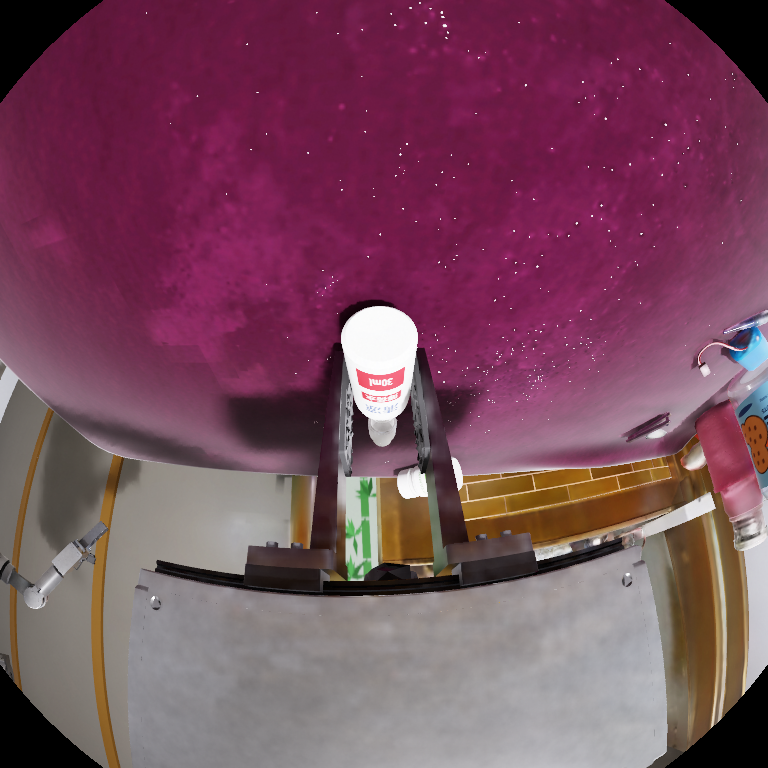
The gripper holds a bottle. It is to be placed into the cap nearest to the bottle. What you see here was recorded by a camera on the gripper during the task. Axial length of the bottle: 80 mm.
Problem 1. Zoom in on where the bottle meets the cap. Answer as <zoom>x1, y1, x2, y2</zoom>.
<zoom>330, 340, 440, 450</zoom>
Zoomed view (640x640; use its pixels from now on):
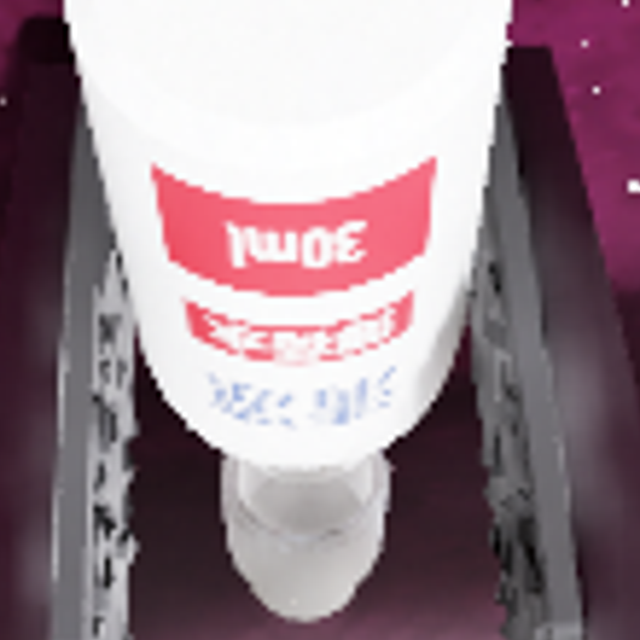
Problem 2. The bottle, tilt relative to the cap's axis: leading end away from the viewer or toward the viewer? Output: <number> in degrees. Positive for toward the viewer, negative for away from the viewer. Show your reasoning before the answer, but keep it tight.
If it were straight, the bottle would be seen about 28° from end-on
It's seen about 21° from end-on
Its rear end leans 28 - 21 = 7° toward the viewer, so its leading end points away from the viewer
=> -7
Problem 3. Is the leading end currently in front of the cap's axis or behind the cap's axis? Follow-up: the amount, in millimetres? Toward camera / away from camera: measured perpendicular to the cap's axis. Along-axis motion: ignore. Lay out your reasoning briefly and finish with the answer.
Leading end at x=305, y=417, cap at x=305, y=473
Gap along the axis ≈ 19.8 mm
Pushed straight in, it lands at x=304, y=501
Its miss has a component of 28.1 px toward the viewer
Scale that way ≈ 8.22 px/mm
Offset = 28.1 / 8.22 = 3.4 mm
=> in front, 3.4 mm
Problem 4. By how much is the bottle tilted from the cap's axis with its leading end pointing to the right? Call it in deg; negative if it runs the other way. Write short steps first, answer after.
Leading end at x=305, y=417
50 mm back along its center line: x=295, y=182
If it were straight, that would be at x=308, y=117
The difference has a component of 11.9 px to the left
At about 13.0 px/mm, that's 11.9 / 13.0 = 0.9 mm
Its rear end leans asin(0.9 / 50) = 1° that way, so its leading end points to the right
=> +1
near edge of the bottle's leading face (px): x=304, y=485
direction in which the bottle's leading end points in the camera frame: [0.01, 0.44, 0.90]
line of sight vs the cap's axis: 26°
